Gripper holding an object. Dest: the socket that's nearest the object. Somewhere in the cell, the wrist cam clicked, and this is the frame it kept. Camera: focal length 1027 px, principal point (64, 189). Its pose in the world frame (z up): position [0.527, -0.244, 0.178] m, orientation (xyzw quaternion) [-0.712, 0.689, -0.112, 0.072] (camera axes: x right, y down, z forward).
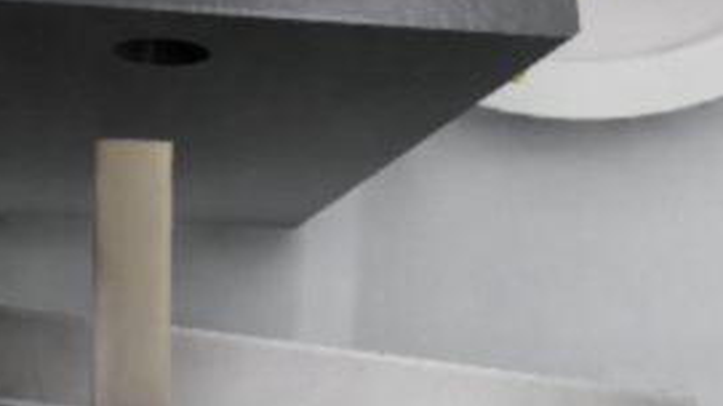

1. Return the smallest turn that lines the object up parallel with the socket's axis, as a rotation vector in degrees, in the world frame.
[0, 14, -2]
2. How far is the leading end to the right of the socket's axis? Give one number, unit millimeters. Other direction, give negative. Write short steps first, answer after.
Leading end at (133, 141), socket at (161, 52)
Gap along the axis ≈ 9.0 mm
Pushed straight in, it lands at (133, 62)
Its miss has a component of 27.9 px left
Scale that way ≈ 9.41 px/mm
Offset = 27.9 / 9.41 = 3.0 mm
=> -3.0
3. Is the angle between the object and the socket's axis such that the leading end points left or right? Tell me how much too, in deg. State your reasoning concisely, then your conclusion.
Leading end at (133, 141)
20 mm back along its center line: (131, 331)
If it were straight, that would be at (131, 331)
The difference has a component of 0.8 px left
At about 9.73 px/mm, that's 0.8 / 9.73 = 0.1 mm
Its rear end leans asin(0.1 / 20) = 0° that way
=> 0°
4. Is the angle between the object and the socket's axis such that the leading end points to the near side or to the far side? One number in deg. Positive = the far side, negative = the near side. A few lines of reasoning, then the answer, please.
If it were straight, the object would be seen about 72° from end-on
It's seen about 86° from end-on
Its rear end leans 86 - 72 = 14° to the far side, so its leading end points to the near side
=> -14
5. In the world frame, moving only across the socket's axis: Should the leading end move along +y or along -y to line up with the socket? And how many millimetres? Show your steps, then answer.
Move right ≈ 3.0 mm, along [0.00, -0.99, 0.14]
Move to the far side ≈ -2.7 mm, along [0.00, -0.14, -0.99]
y: 3.0 × -0.99 + -2.7 × -0.14 = -2.6 mm
=> 2.6 mm -y
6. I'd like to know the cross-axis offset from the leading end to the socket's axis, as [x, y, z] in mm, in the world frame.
[0.0, -2.6, 3.1]
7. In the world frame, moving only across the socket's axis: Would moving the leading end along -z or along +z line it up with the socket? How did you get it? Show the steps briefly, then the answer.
Move right ≈ 3.0 mm, along [0.00, -0.99, 0.14]
Move to the far side ≈ -2.7 mm, along [0.00, -0.14, -0.99]
z: 3.0 × 0.14 + -2.7 × -0.99 = 3.1 mm
=> +z
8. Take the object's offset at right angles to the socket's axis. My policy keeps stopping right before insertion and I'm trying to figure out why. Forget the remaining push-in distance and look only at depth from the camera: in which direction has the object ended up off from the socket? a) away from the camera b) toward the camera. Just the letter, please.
a
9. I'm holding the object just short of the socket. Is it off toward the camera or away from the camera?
It's off away from the camera.
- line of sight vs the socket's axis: 67°
